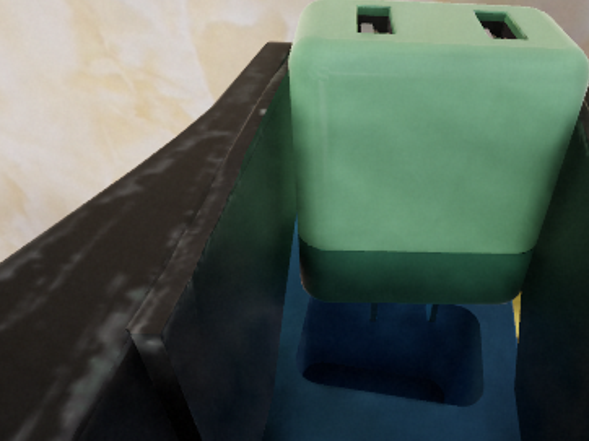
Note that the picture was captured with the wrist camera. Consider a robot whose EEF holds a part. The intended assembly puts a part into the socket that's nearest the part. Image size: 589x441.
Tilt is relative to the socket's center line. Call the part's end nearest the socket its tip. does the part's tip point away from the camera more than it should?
no

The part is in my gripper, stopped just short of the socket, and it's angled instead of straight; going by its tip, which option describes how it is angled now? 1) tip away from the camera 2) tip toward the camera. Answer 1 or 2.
2

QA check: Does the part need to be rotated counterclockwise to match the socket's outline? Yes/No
No

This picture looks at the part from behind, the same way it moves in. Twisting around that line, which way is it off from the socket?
Counterclockwise.

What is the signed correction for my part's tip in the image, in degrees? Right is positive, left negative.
-7°

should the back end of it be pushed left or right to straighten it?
right

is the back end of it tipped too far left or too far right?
left
